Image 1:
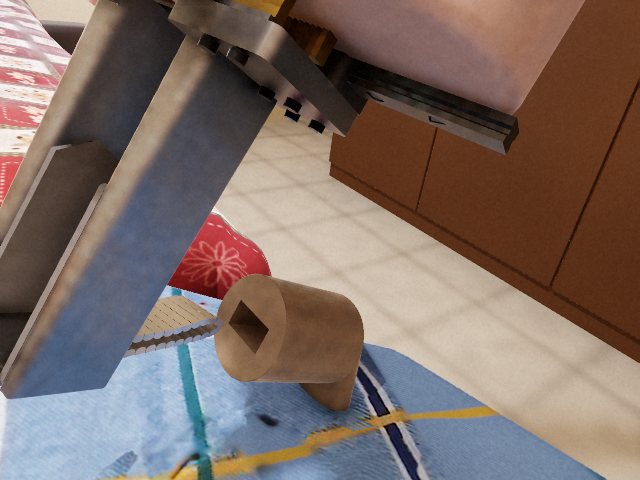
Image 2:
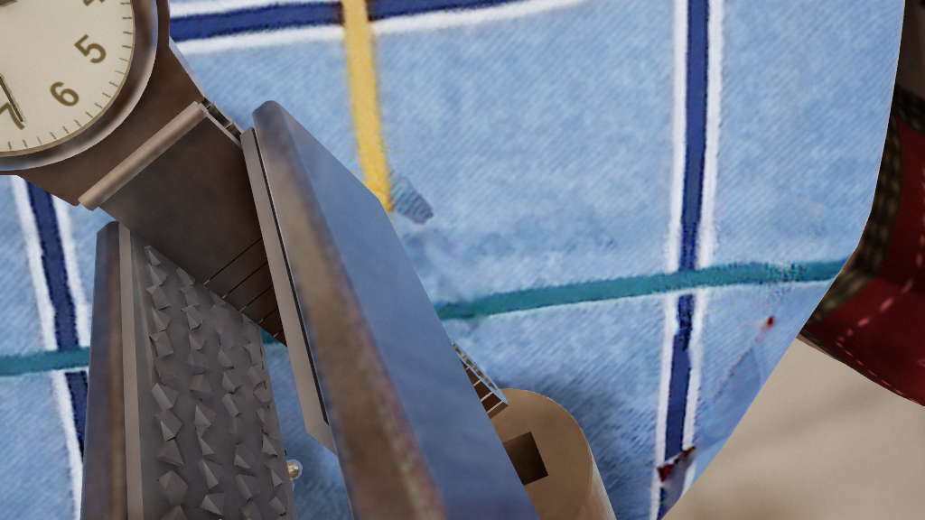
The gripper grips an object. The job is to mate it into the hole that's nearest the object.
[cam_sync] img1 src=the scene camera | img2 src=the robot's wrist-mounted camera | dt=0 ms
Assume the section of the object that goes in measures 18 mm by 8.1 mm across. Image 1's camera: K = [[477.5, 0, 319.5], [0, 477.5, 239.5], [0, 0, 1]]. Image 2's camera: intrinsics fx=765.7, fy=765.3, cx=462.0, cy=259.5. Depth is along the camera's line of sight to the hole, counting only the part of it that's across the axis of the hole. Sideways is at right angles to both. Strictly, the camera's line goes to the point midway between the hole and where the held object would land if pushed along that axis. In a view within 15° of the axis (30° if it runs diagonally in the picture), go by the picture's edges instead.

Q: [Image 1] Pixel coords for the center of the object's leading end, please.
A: [205, 314]

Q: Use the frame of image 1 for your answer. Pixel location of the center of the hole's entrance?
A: [247, 326]

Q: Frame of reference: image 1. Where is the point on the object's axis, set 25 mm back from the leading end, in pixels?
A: [147, 324]

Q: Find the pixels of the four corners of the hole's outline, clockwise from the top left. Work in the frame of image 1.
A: [241, 299], [269, 329], [255, 354], [228, 323]

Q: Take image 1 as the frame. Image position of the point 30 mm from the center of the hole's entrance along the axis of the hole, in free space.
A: [182, 317]

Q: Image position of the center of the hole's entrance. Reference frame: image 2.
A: [493, 472]

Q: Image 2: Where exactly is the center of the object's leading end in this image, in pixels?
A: [469, 428]

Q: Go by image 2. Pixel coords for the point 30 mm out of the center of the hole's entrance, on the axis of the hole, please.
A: [449, 396]

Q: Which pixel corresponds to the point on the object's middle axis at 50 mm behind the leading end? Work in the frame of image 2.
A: [292, 269]

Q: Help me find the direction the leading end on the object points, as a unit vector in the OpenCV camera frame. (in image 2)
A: [0.54, 0.61, 0.58]

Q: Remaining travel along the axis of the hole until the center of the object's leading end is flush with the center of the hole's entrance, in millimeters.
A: 21 mm

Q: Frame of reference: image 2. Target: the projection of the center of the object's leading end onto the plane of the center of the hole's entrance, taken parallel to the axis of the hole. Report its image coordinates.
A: [499, 479]

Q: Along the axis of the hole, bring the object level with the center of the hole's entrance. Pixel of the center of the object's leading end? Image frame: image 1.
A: [249, 320]

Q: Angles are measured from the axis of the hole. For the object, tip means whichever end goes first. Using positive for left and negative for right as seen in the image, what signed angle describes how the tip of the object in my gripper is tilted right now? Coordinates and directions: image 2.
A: -13°

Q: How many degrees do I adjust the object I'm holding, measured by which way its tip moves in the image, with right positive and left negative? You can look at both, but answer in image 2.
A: -13°

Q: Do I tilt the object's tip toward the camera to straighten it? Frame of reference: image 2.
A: No.

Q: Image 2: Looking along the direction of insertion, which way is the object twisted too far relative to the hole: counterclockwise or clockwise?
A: counterclockwise

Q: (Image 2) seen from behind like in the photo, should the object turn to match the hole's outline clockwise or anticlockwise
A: clockwise

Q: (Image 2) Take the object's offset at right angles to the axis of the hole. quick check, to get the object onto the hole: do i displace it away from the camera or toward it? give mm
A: away from the camera, 2 mm

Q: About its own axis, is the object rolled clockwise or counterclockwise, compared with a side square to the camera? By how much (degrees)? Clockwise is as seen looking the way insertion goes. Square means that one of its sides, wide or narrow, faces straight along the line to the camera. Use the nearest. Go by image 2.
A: clockwise, 17°

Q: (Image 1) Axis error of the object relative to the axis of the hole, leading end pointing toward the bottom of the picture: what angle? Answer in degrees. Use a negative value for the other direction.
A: -13

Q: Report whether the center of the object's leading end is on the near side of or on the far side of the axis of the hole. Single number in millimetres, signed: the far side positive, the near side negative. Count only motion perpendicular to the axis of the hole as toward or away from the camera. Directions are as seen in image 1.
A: 0
